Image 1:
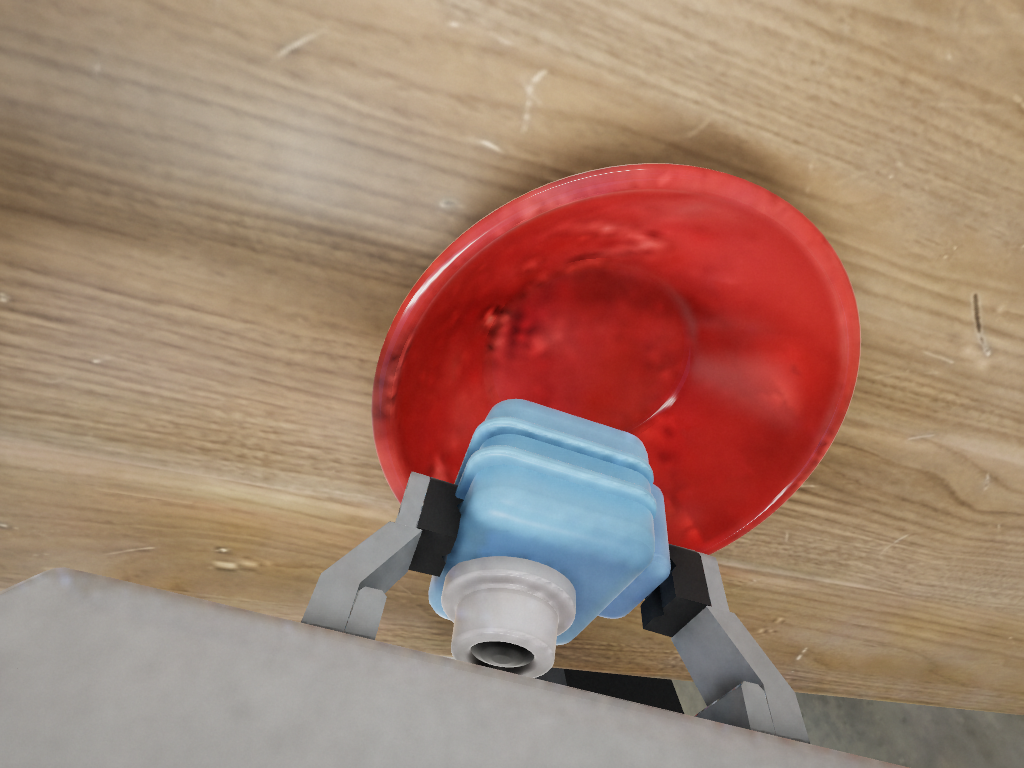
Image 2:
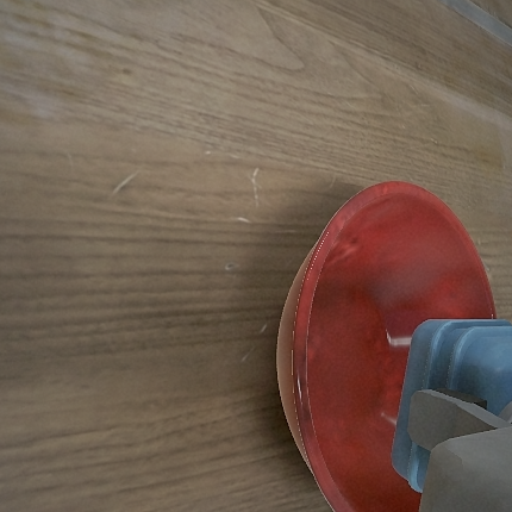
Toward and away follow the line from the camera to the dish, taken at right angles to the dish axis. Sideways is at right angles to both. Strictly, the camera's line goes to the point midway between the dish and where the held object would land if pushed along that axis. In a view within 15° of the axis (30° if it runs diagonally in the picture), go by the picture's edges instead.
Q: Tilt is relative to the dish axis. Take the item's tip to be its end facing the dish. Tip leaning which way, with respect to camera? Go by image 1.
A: Toward the camera.

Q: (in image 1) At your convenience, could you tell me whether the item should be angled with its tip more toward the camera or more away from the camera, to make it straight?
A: Away

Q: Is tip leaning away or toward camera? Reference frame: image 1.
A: toward

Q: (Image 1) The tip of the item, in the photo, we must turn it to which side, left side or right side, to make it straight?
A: left

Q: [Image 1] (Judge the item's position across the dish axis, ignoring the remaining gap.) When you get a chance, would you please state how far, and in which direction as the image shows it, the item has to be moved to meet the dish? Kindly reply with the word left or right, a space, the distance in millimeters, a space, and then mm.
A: right 30 mm

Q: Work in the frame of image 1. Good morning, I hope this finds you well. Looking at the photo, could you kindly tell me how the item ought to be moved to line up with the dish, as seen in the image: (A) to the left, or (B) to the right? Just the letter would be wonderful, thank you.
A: B

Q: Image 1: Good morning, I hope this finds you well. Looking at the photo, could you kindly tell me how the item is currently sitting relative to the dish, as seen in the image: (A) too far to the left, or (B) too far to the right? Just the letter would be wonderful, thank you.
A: A
